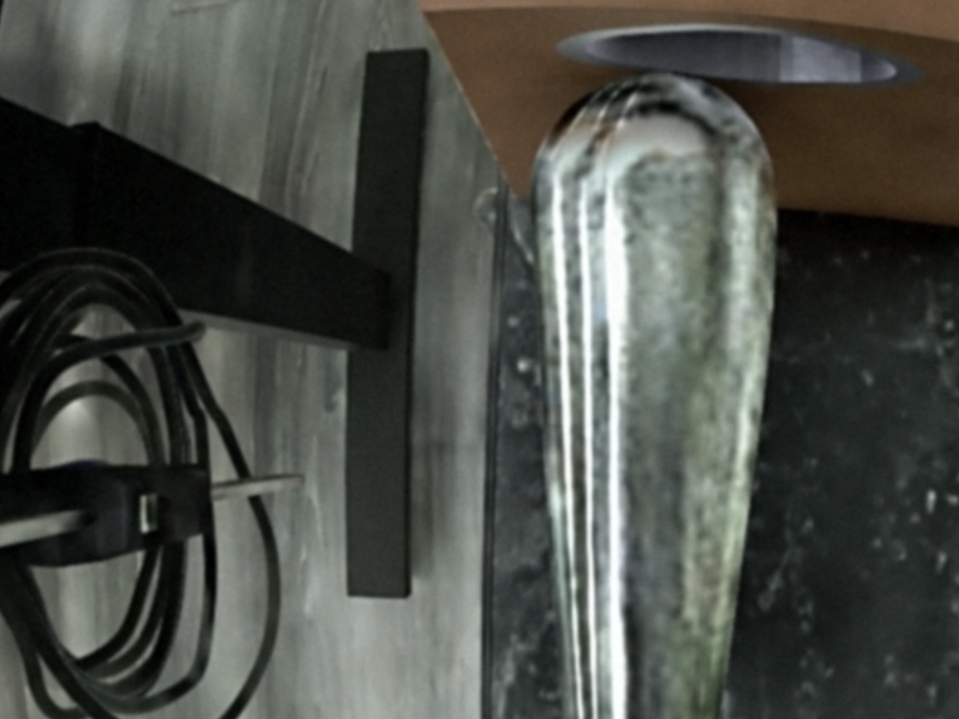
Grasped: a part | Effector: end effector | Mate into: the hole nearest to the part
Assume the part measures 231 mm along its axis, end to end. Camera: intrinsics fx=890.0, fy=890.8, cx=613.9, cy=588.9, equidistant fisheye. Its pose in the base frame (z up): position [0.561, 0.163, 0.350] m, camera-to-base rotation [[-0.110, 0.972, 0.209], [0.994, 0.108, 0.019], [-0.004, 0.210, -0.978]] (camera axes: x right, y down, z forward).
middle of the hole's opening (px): (744, 56)
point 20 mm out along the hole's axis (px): (742, 269)
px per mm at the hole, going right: 11.3
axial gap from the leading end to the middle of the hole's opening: 0.7 mm
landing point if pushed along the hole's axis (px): (661, 70)
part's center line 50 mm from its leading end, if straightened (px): (647, 604)
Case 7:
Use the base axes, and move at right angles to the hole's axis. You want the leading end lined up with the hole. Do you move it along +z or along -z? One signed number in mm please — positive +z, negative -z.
+4.8
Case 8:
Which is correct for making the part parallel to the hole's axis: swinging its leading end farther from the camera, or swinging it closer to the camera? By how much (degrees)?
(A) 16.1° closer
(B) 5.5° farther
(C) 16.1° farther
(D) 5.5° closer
D
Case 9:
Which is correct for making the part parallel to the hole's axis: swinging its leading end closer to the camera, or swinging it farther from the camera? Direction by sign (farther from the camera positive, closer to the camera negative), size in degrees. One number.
-5.5
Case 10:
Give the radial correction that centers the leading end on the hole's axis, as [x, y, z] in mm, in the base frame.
[-0.6, 7.1, 4.8]
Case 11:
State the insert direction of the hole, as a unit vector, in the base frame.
[-1.00, -0.08, 0.00]
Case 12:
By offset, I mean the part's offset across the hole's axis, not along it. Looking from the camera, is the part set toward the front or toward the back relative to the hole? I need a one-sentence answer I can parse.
It is set toward the back.
